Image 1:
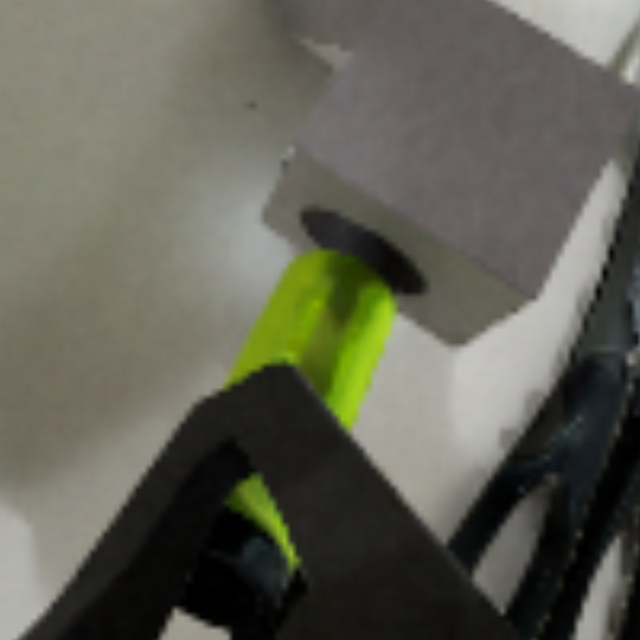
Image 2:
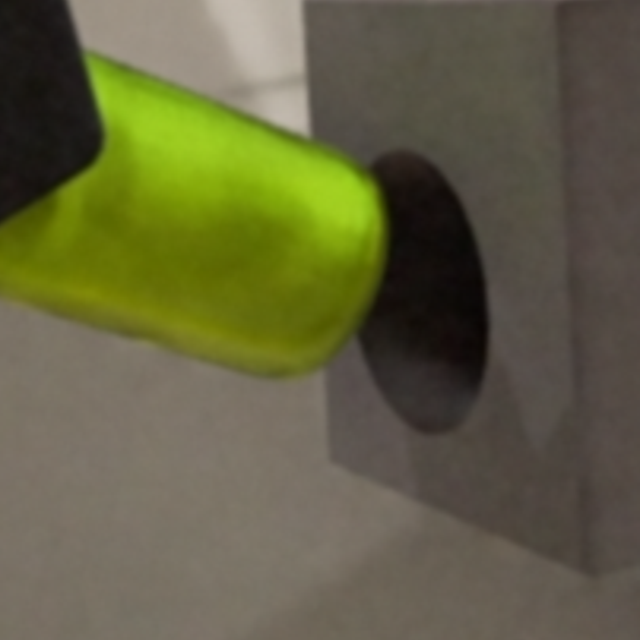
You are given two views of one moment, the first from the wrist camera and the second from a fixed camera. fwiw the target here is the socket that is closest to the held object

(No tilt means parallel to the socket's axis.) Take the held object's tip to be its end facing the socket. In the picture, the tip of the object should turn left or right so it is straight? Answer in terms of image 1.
right

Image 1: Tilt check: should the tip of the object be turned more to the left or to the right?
right

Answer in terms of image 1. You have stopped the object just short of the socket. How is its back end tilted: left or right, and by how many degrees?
Right, 4°

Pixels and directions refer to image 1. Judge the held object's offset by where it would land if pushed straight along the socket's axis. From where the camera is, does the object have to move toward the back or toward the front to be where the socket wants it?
back

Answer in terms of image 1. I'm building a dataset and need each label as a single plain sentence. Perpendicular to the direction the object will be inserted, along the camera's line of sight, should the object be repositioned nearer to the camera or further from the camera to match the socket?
It should be repositioned further from the camera.

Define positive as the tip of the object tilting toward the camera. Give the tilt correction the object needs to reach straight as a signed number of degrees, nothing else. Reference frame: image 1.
25
